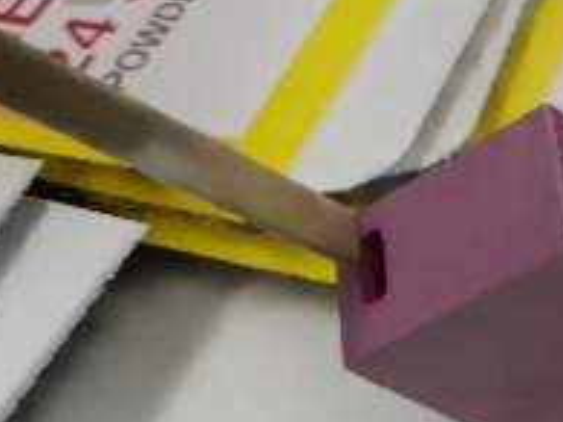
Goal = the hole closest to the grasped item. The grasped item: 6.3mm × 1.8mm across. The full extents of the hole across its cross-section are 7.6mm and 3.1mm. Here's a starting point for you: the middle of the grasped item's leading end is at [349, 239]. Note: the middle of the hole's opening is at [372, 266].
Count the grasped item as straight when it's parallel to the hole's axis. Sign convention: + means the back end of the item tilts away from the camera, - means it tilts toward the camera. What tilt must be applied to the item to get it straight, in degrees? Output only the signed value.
+2
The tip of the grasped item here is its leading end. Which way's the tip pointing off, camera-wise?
Away from the camera.
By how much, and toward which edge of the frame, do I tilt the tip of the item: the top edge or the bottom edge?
2° toward the bottom edge
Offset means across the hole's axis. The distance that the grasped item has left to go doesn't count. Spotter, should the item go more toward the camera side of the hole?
Yes
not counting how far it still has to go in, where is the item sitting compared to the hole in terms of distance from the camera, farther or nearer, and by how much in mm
farther, 4.0 mm
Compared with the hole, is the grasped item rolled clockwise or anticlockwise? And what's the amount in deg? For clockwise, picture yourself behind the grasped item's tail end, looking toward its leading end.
anticlockwise, 1°
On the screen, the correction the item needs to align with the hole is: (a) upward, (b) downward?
(b) downward
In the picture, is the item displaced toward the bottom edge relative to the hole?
No
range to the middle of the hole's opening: 14.7 cm
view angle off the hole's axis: 50°
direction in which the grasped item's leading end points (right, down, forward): [0.53, 0.34, 0.78]
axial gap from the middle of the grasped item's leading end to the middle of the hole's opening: 0.7 mm
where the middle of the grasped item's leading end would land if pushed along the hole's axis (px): [354, 242]
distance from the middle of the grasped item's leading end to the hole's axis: 4.1 mm
